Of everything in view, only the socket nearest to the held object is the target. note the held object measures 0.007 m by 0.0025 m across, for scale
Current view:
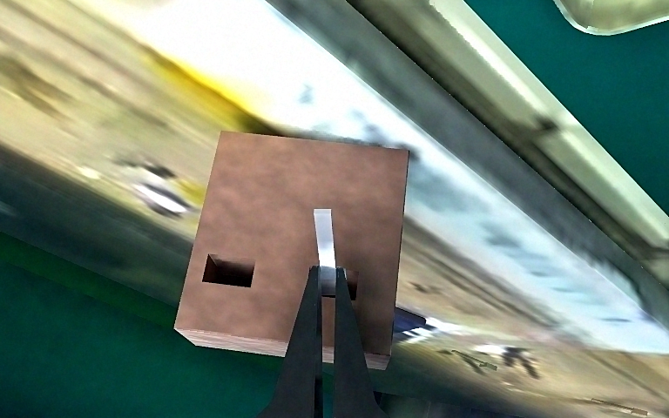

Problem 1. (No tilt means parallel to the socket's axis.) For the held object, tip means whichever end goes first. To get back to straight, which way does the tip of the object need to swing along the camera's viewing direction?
Away from the camera

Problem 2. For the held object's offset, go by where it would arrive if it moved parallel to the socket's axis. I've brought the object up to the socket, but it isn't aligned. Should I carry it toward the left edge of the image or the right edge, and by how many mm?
The right edge, 0.7 mm

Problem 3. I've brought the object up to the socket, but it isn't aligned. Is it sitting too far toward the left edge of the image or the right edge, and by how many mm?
The left edge, 0.7 mm

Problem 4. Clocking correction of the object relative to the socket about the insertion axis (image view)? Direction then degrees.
CW 6 deg

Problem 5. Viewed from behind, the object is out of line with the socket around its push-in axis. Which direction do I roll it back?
Clockwise

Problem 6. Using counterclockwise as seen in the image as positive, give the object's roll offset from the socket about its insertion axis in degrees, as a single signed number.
6

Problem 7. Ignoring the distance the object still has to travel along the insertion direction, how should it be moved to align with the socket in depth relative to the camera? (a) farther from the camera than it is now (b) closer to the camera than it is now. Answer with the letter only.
a
